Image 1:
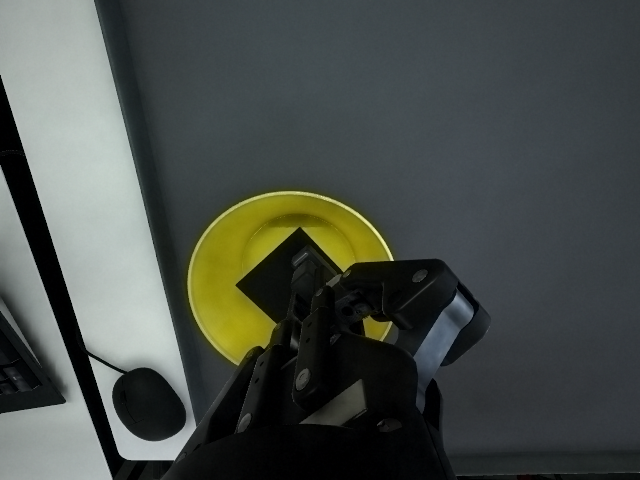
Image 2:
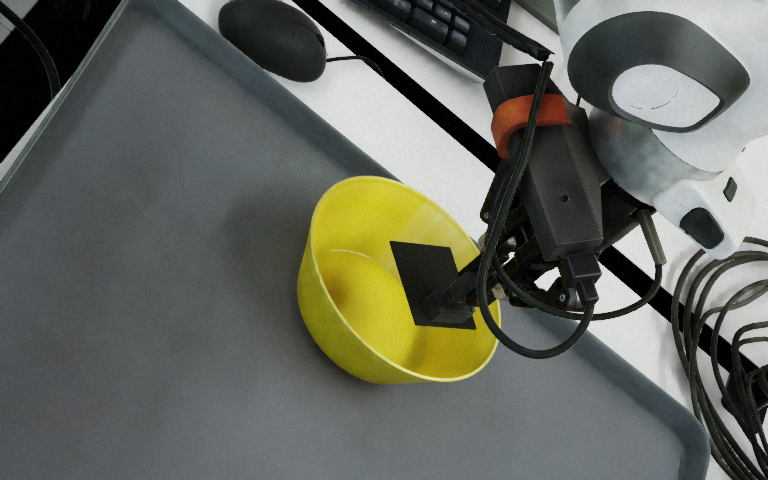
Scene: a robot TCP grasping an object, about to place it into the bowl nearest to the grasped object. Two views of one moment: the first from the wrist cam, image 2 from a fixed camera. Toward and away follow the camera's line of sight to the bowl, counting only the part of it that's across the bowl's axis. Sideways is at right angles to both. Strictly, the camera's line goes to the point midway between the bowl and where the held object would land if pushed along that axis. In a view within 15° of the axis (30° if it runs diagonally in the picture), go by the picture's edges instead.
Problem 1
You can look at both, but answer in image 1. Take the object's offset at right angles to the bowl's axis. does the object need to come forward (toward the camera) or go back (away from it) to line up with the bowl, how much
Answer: back, 18 mm
